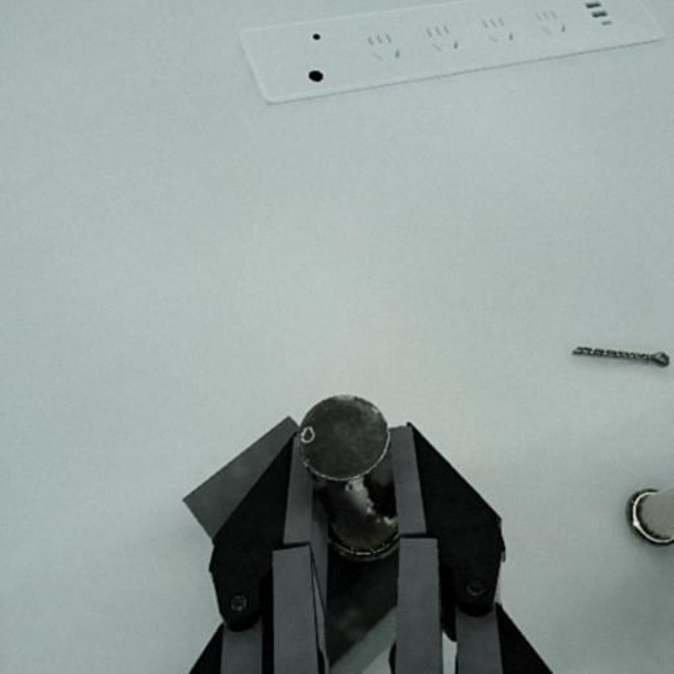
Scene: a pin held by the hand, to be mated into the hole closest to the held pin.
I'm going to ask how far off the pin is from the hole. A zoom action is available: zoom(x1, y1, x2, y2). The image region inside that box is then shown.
zoom(220, 290, 550, 620)
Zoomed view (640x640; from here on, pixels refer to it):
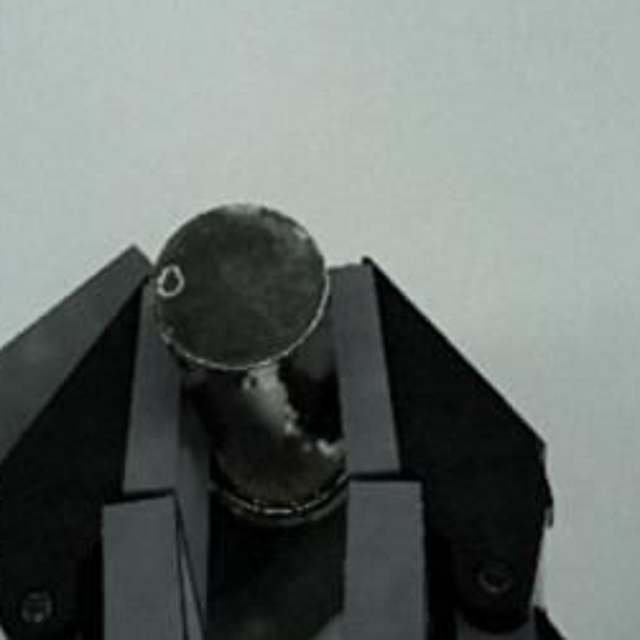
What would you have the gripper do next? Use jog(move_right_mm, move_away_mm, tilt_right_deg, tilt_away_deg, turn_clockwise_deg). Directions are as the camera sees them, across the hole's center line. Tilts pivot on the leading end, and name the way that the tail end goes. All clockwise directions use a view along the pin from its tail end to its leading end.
jog(-15.5, -3.4, 1, 4, 0)
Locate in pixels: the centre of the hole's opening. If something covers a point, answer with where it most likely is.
[197, 509]
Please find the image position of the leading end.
[281, 443]
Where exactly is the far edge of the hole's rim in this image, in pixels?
[171, 430]
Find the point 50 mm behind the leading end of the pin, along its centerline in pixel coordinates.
[250, 329]
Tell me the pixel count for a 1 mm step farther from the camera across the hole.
6.4
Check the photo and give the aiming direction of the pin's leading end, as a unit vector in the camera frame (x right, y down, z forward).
[0.11, 0.51, 0.85]
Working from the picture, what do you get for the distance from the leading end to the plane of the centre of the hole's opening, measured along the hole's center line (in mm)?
5 mm
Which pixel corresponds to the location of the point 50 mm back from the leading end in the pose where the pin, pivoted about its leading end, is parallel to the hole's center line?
[246, 302]
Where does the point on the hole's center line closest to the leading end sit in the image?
[192, 499]
